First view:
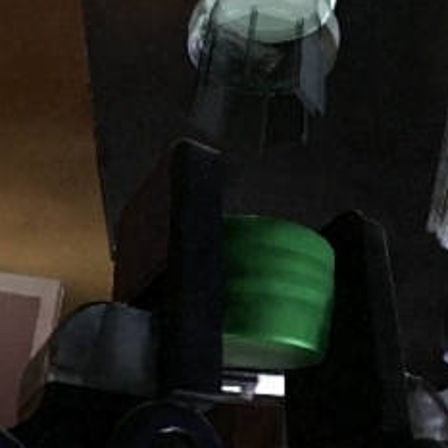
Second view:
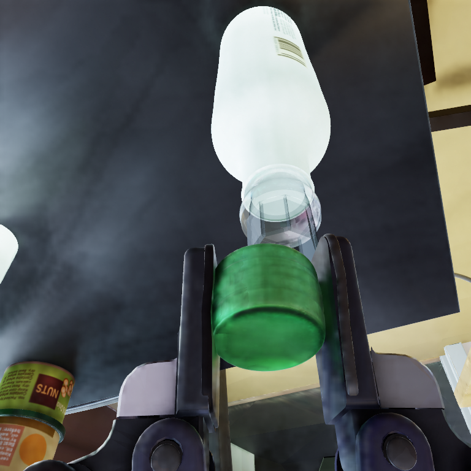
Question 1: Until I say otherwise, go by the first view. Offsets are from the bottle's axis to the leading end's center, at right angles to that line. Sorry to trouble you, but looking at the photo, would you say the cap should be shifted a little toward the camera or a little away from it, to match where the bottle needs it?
toward

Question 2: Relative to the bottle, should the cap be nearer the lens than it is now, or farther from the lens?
Nearer

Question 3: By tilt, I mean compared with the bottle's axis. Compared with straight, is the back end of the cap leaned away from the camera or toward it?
Away from the camera

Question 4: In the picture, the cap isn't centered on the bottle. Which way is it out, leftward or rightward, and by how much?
Rightward, 1.8 mm

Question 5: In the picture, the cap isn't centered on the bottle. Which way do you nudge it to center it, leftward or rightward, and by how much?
Leftward, 1.8 mm

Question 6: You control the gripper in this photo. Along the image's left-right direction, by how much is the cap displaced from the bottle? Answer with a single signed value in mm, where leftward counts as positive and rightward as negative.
-1.8 mm
